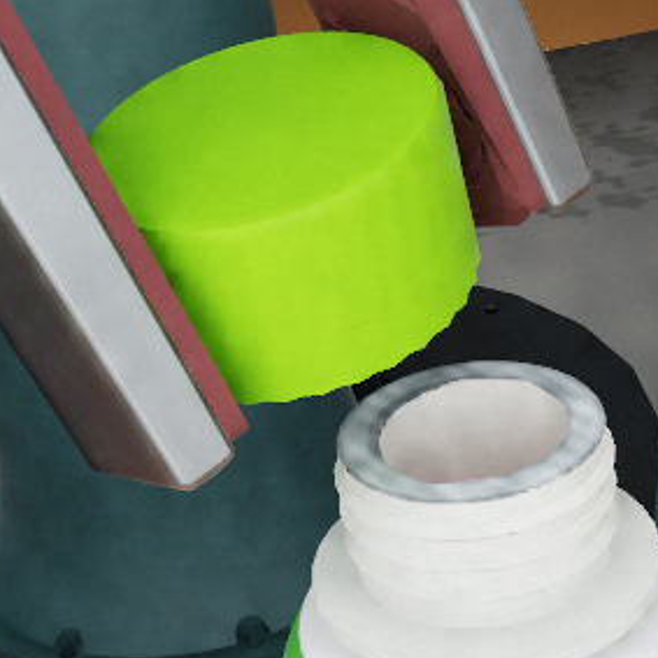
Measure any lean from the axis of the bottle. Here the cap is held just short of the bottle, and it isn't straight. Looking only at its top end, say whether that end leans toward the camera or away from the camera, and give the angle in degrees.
Toward the camera, 9°
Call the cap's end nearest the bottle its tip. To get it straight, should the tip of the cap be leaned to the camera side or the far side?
Lean it 9° to the camera side.
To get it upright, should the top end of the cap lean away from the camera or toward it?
away
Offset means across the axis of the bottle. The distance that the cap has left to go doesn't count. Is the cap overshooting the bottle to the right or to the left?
left
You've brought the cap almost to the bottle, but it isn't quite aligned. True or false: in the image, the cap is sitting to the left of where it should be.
True
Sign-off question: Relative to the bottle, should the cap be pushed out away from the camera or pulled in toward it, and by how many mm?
Out away from the camera, 2 mm
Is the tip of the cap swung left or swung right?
It's swung right.
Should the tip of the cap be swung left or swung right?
It should be swung left.
